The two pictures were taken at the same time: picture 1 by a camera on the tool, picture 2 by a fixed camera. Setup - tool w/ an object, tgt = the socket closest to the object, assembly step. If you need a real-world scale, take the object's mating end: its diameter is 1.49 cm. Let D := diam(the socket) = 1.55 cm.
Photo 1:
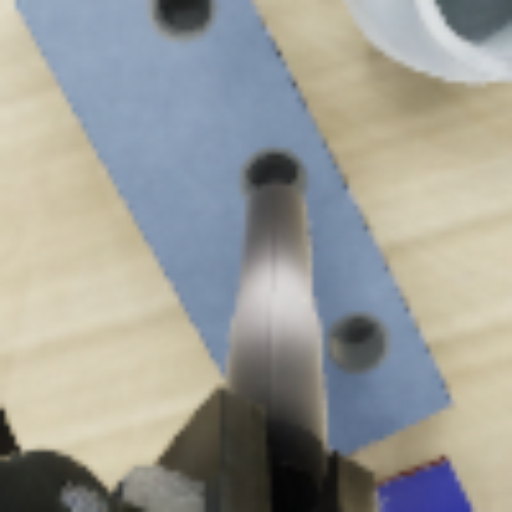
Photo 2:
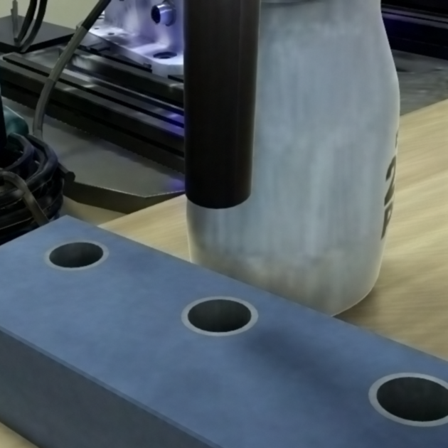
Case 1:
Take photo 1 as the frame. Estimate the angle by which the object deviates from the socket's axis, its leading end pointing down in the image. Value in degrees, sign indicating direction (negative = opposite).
-7
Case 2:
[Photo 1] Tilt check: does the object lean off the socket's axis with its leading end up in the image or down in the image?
up
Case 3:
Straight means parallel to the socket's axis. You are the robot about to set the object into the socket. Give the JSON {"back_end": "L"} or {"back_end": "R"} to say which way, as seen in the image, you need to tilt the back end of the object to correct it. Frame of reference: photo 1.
{"back_end": "R"}
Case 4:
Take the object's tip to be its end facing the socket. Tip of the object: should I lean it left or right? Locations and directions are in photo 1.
Left.
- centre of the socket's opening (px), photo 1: (274, 181)
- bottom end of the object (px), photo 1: (276, 210)
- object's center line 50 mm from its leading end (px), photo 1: (275, 298)
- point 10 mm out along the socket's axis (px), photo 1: (274, 189)
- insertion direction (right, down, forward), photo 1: [0.01, -0.29, 0.96]
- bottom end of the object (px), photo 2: (218, 192)
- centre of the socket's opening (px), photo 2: (219, 315)
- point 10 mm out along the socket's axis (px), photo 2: (219, 279)
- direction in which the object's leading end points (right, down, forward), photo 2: [0.08, 0.75, 0.65]
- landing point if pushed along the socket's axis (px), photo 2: (218, 315)
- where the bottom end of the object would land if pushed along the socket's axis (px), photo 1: (273, 180)
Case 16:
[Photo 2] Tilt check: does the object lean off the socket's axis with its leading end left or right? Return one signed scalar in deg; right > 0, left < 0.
-1
